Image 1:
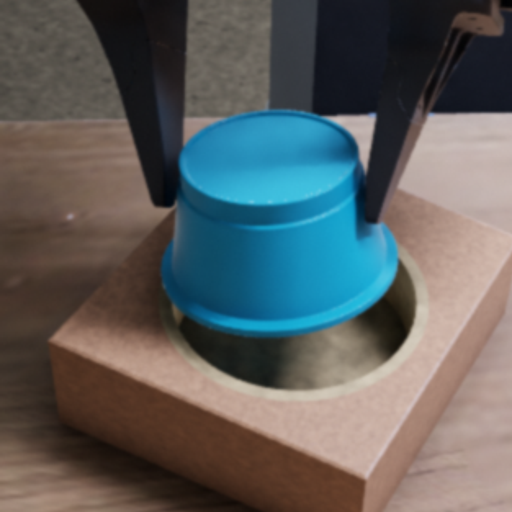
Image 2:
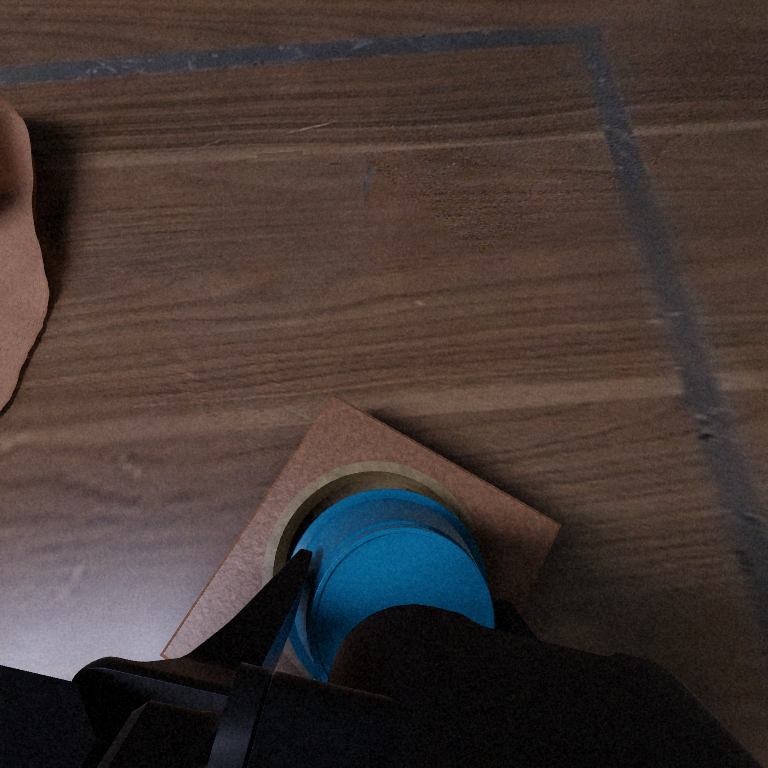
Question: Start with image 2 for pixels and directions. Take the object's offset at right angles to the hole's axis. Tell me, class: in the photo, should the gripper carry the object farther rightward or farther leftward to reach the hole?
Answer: It should carry it farther leftward.

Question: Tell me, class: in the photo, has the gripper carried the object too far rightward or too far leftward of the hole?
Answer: It has carried it too far rightward.

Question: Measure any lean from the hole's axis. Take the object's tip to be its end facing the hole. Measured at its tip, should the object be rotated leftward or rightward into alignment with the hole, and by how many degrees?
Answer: Rightward, 6°

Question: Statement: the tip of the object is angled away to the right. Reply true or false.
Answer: false

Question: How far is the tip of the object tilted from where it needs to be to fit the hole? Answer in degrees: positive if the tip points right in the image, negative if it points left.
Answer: -6°

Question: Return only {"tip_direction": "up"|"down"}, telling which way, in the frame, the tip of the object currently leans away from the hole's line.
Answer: {"tip_direction": "up"}

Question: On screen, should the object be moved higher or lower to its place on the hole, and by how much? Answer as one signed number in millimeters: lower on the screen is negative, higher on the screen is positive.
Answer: +7.4 mm
